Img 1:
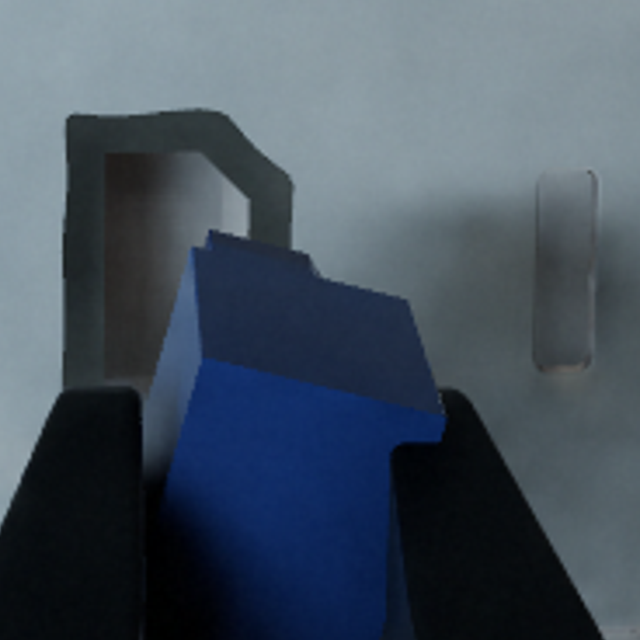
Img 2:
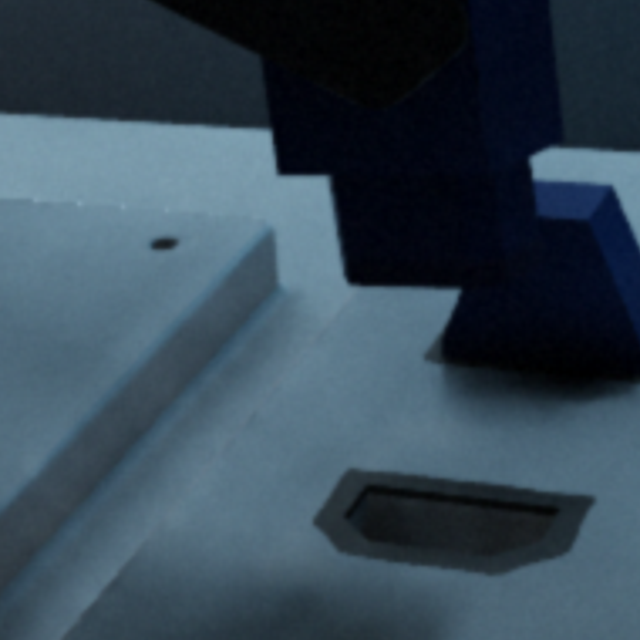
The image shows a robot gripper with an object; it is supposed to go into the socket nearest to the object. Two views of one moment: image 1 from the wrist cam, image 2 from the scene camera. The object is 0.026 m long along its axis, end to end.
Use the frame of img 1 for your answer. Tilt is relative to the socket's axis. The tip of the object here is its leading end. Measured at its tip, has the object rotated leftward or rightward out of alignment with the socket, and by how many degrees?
Rightward, 8°

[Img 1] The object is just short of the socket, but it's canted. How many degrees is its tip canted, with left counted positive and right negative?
-8°

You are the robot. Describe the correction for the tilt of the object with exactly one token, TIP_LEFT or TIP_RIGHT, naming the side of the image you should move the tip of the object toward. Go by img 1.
TIP_LEFT

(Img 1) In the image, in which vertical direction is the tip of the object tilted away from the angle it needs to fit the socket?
Up
